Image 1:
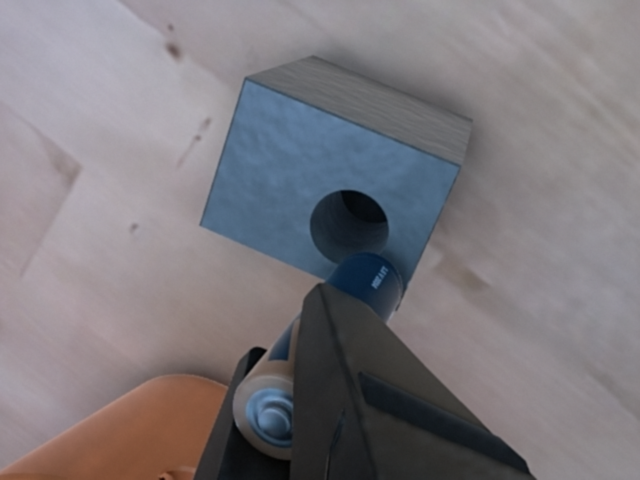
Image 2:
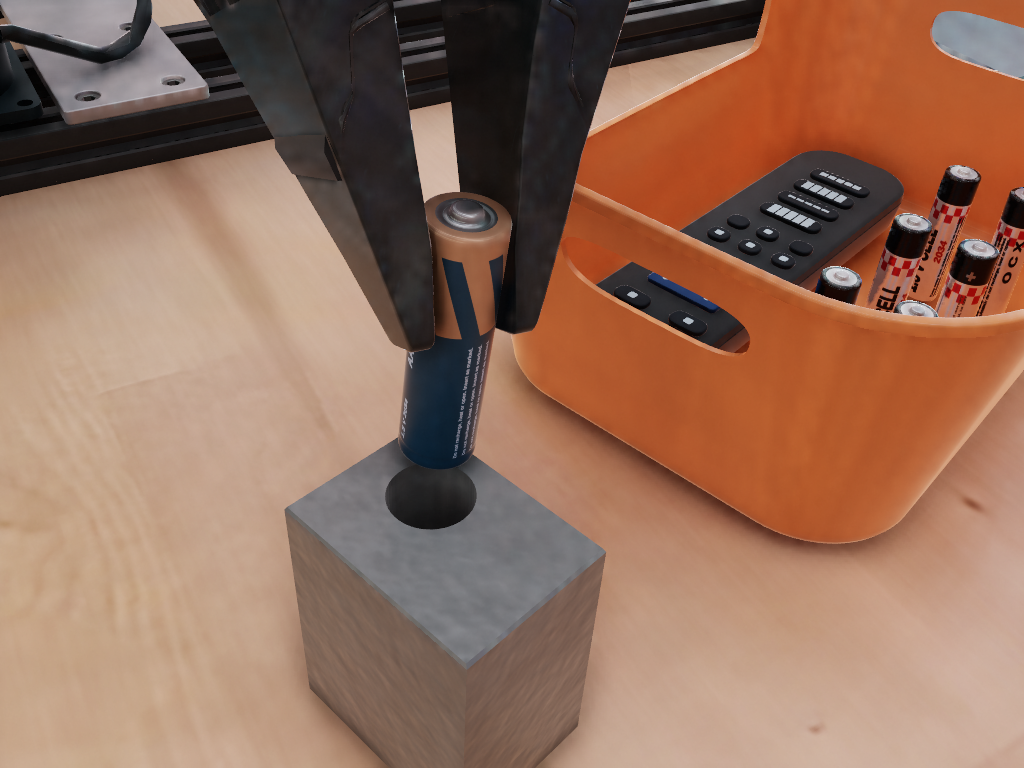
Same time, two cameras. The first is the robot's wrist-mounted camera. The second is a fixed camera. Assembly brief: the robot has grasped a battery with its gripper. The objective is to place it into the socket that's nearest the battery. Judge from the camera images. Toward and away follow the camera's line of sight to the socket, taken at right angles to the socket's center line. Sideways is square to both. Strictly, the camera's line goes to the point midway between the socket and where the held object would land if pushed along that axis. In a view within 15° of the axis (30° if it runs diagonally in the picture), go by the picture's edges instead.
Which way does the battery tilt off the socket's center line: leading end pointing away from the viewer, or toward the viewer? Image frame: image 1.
toward
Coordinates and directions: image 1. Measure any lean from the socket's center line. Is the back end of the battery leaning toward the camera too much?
No
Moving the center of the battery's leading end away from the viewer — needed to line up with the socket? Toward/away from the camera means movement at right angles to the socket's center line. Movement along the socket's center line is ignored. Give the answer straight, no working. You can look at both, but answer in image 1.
no
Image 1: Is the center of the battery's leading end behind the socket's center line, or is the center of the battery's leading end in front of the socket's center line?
behind
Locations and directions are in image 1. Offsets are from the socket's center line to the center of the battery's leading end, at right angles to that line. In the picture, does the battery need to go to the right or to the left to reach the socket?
It needs to go to the left.
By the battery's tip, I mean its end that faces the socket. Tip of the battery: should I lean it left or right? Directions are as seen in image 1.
Left.
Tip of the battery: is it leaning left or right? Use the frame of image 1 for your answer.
Right.
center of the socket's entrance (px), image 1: (348, 228)
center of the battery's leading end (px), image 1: (368, 283)
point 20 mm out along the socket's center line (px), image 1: (325, 263)
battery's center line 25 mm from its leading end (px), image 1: (330, 340)
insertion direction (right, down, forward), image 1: [0.23, -0.31, 0.92]
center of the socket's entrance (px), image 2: (431, 494)
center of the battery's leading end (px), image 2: (436, 443)
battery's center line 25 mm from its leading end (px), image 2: (450, 337)
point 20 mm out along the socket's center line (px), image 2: (430, 410)
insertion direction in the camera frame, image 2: [-0.05, 0.76, 0.65]
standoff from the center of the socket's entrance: 1.3 mm
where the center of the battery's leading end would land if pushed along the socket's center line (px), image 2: (436, 448)
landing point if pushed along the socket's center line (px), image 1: (369, 281)
